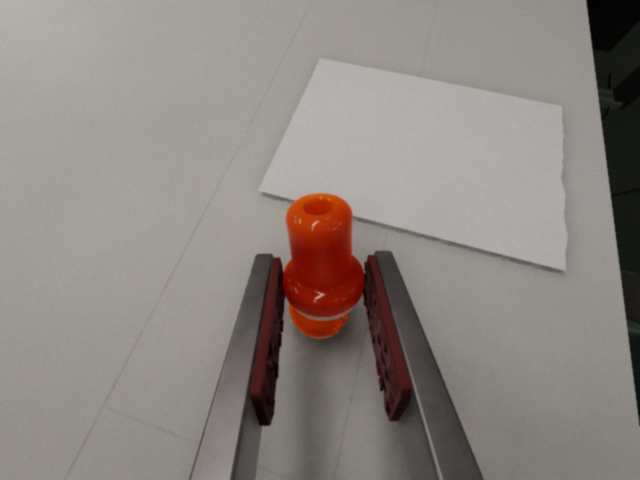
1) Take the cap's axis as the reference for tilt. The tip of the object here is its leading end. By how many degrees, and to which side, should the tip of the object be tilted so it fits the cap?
3° to the left
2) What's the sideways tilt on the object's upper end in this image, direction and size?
Left, 3°
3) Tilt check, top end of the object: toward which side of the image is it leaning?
Left
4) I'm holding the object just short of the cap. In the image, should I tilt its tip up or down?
Up
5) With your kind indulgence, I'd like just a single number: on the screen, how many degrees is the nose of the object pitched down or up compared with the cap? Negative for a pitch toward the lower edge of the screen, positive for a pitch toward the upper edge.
-29°
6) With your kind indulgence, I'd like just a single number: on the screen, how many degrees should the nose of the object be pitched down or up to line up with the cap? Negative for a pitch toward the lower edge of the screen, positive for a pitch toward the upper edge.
+29°
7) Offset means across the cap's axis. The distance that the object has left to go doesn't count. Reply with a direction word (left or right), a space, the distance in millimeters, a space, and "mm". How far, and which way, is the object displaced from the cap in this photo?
right 1.9 mm
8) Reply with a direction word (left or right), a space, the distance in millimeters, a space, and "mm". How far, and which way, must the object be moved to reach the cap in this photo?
left 1.9 mm
